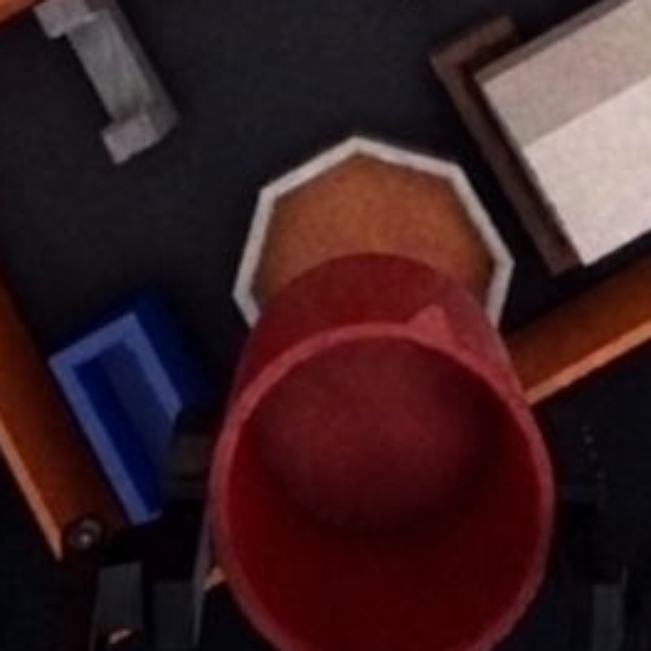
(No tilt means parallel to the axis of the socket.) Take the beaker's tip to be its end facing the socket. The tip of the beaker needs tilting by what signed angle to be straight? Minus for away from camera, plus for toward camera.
+2°

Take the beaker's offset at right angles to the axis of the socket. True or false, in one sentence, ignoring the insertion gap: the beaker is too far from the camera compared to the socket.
True, it is too far from the camera.

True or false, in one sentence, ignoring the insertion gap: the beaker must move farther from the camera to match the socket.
False, it must not move farther from the camera.
